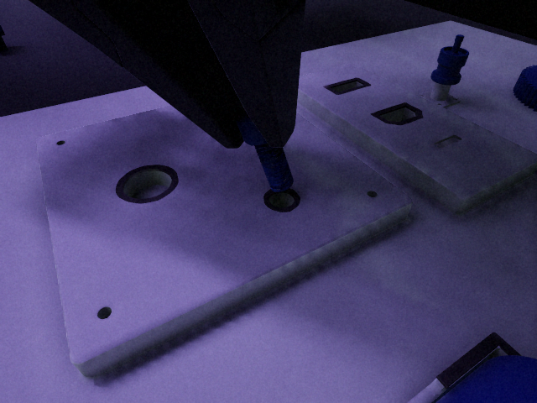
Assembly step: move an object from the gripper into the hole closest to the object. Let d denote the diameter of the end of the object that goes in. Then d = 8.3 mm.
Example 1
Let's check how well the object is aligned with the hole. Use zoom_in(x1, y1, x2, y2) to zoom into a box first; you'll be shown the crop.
zoom_in(230, 110, 330, 210)
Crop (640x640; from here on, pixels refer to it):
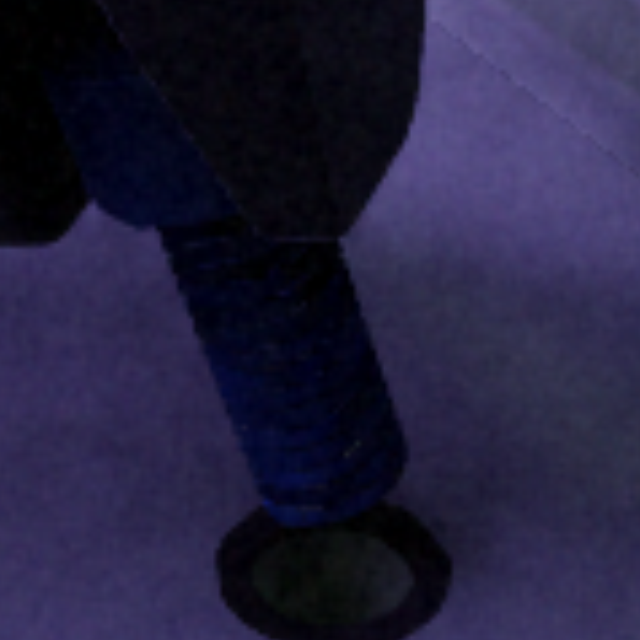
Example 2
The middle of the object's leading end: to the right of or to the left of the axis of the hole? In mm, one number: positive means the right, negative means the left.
-0.1
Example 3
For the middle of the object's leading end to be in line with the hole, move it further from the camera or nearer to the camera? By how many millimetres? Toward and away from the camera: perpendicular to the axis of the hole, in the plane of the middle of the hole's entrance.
Nearer, 2.7 mm
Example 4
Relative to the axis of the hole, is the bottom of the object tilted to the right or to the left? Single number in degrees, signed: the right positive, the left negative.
18
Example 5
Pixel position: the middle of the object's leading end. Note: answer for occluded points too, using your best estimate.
[334, 475]
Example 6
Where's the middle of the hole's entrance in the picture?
[332, 569]
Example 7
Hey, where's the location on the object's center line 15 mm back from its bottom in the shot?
[250, 242]
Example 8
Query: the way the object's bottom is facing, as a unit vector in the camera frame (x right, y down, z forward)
[0.30, 0.73, 0.61]
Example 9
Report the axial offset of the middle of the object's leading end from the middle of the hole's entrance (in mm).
4.3 mm
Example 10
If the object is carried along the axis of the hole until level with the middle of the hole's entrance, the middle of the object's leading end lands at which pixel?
[332, 536]
